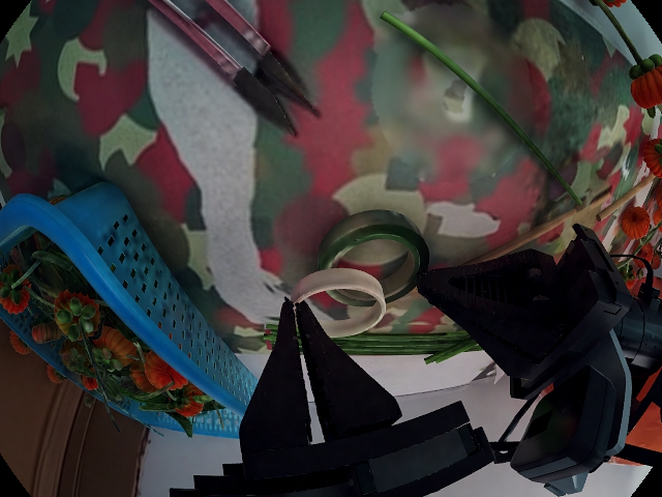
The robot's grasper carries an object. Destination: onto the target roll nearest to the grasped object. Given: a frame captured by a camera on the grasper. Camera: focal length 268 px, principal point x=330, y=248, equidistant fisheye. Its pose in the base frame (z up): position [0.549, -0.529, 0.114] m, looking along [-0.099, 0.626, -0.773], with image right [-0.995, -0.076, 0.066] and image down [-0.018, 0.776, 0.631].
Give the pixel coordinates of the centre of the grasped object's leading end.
x=336, y=299

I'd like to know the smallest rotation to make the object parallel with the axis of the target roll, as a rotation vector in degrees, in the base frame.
[4, -1, 0]

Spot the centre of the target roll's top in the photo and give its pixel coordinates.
x=376, y=271

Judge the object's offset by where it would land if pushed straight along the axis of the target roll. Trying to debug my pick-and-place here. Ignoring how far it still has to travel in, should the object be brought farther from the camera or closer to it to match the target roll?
Closer

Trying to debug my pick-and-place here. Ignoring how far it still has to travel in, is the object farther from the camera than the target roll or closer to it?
Farther

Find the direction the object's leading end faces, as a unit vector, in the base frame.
[-0.01, -0.08, -1.00]

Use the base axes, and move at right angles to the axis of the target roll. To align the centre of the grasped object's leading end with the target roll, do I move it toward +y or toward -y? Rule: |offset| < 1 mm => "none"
-y

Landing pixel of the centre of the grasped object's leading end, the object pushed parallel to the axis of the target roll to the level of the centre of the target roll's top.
x=335, y=286

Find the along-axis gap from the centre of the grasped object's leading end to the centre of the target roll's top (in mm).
9

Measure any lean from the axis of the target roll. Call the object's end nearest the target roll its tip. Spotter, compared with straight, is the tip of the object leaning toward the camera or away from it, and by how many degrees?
Toward the camera, 4°

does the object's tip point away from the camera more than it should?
no

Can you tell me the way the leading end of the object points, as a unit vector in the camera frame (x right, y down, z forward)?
[-0.05, -0.69, 0.73]

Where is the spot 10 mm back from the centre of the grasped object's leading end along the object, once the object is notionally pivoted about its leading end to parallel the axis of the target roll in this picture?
x=338, y=313

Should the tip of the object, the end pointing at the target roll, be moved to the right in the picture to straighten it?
No

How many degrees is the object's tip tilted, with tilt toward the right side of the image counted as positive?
2°

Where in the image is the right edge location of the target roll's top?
x=431, y=260
